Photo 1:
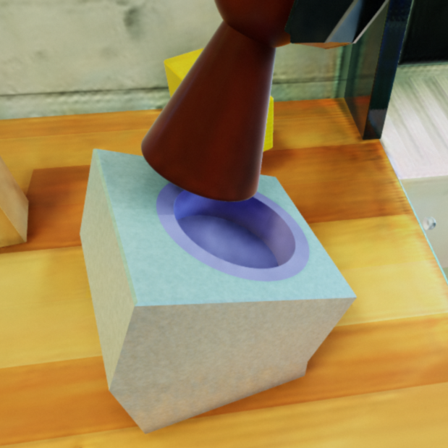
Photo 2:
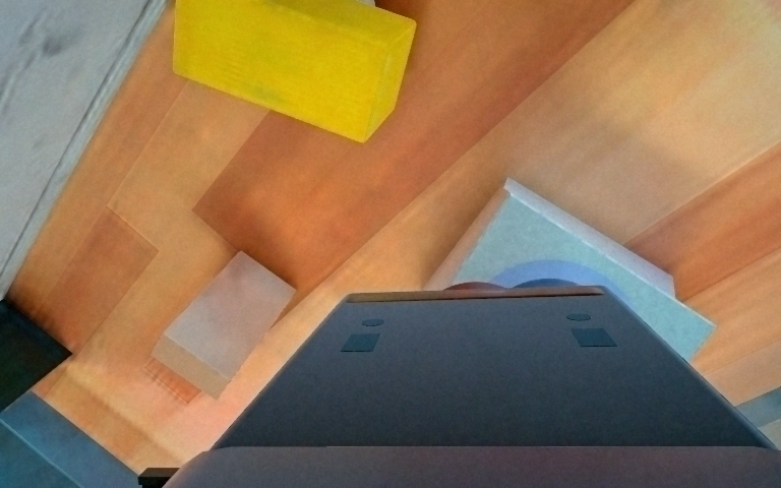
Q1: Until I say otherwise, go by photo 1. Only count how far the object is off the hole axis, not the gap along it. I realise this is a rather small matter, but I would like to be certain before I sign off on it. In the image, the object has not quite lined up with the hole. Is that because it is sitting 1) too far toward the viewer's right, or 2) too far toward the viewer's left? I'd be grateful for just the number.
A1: 2
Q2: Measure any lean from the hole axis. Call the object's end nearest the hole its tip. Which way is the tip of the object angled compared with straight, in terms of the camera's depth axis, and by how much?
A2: Toward the camera, 2°
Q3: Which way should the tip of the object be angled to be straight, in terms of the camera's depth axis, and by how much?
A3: Away from the camera, 2°
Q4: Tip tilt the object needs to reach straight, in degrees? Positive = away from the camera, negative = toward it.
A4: +2°
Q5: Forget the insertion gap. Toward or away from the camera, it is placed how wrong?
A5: Too far away from the camera
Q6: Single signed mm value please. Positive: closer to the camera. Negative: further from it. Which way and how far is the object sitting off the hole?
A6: -10.4
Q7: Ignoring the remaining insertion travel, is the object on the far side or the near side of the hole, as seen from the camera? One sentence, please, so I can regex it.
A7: It is on the far side.
